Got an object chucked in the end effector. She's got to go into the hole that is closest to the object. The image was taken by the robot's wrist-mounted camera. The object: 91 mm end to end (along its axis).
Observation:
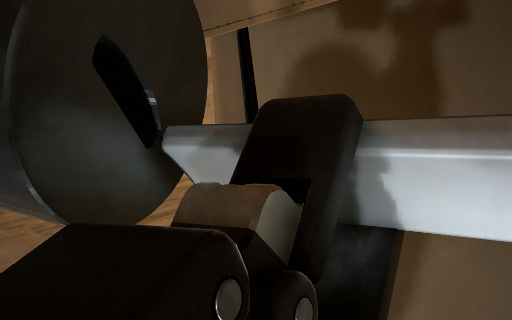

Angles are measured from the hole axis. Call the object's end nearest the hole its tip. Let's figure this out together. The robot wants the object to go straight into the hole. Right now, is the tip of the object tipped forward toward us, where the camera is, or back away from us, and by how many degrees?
Back away from us, 11 degrees.
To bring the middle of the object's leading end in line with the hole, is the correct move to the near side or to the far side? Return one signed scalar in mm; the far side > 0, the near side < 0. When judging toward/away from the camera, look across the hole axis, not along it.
-23.2
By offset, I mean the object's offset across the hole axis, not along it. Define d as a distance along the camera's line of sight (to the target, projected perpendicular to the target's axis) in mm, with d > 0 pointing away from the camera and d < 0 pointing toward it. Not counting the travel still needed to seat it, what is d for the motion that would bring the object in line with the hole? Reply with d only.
-23.2
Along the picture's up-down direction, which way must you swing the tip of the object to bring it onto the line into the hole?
Upward
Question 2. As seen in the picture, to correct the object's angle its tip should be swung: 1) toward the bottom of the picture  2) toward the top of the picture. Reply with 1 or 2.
2
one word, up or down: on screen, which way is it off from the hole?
down
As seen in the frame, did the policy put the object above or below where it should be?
Below
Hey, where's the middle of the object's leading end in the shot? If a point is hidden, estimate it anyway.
(192, 167)
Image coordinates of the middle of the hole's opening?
(132, 91)
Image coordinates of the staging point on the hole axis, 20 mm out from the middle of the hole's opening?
(203, 100)
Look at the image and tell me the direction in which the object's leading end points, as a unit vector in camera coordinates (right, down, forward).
[-0.81, -0.02, 0.58]
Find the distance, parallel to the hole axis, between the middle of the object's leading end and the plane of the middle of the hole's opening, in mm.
5.7 mm
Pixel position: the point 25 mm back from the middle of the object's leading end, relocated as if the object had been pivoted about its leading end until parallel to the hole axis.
(273, 183)
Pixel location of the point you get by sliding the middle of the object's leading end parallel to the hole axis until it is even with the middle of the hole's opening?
(175, 164)
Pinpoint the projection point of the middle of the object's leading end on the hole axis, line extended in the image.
(151, 94)
